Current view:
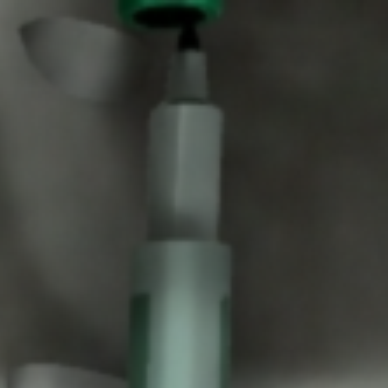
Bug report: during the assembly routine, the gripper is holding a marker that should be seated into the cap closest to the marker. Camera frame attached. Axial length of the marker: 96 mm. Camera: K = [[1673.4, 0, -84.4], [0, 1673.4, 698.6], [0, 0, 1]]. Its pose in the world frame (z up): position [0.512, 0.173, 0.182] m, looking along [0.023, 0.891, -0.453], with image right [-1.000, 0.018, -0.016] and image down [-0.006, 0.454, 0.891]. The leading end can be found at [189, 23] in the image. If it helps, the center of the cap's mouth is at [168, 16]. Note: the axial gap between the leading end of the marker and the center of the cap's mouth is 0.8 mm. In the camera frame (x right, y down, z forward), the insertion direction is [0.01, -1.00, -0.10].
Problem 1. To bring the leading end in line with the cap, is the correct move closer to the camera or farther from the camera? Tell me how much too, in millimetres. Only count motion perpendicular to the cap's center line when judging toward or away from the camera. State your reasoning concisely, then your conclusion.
Leading end at [189, 23], cap at [168, 16]
Gap along the axis ≈ 0.8 mm
Pushed straight in, it lands at [189, 15]
Its miss has a component of 0.7 px closer to the camera
Scale that way ≈ 3.16 px/mm
Offset = 0.7 / 3.16 = 0.2 mm
=> farther, 0.2 mm

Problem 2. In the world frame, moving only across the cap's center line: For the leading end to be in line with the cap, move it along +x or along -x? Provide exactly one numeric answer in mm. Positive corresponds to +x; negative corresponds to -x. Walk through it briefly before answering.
Move right ≈ -2.0 mm, along [-0.99, -0.10, 0.07]
Move farther from the camera ≈ 0.2 mm, along [-0.12, 0.84, -0.53]
x: -2.0 × -0.99 + 0.2 × -0.12 = 2.0 mm
=> 2.0

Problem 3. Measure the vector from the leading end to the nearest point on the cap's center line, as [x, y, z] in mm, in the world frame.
[2.0, 0.4, -0.3]

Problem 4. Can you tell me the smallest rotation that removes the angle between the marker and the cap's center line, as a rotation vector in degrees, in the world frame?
[0, -1, 0]

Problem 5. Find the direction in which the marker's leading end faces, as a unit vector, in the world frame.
[-0.02, -0.54, -0.84]

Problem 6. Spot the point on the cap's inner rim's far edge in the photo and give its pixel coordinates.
[168, 27]

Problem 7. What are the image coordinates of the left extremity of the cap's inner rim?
[131, 17]

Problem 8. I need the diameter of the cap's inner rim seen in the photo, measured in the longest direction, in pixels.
75 px

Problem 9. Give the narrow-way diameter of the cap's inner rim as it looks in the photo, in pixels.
23 px

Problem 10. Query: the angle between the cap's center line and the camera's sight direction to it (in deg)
73 degrees
